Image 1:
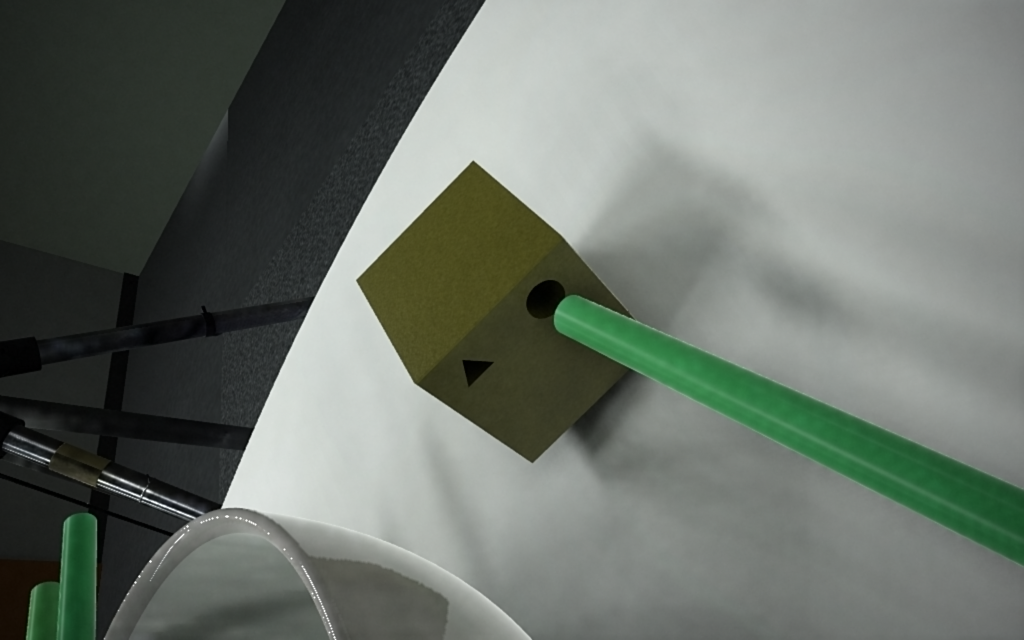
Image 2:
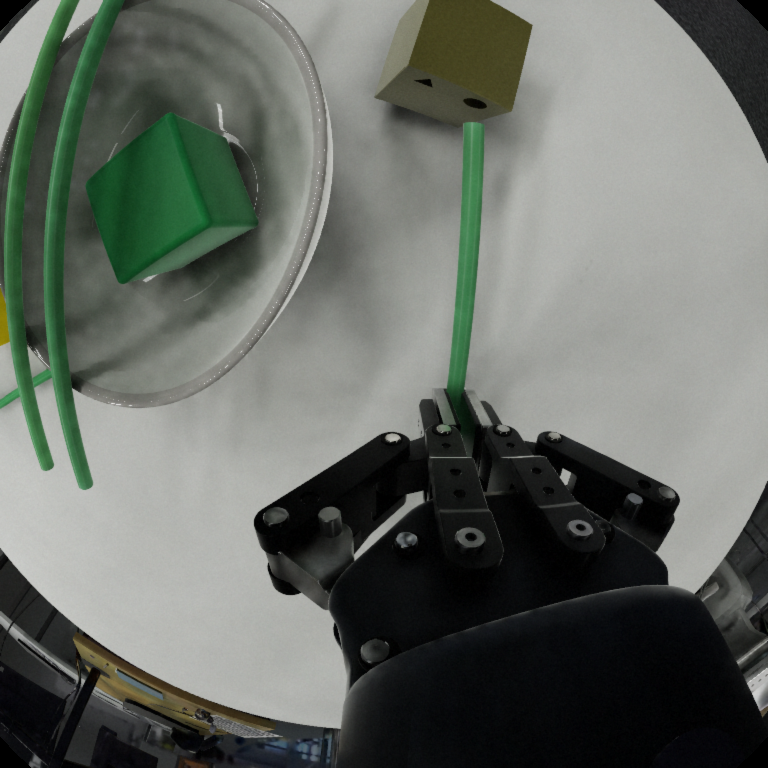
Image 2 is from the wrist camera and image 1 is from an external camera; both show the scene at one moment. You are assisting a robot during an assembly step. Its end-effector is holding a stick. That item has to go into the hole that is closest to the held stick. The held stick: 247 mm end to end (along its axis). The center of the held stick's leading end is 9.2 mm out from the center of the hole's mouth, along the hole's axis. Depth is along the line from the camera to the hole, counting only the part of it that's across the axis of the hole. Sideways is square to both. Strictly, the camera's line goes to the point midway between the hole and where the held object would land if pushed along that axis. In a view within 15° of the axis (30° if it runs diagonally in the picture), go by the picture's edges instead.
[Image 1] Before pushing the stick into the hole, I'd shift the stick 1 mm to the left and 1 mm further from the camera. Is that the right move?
Not yet. Tilt the stick's rear end 14° to the left, pivoting on its leading end. Then make that move, and guide it straight in.
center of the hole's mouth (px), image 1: (545, 299)
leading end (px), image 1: (569, 314)
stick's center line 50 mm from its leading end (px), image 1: (801, 424)
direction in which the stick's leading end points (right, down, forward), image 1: [-0.60, -0.32, 0.73]
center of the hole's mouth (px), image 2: (475, 103)
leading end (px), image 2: (474, 124)
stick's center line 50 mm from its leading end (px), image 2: (468, 250)
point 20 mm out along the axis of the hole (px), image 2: (462, 148)
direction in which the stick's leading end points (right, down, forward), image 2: [0.01, -0.87, -0.49]
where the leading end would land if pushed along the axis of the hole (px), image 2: (479, 104)
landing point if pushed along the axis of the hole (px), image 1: (547, 292)

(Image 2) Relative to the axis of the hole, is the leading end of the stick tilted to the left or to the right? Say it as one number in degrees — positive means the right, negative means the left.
-13
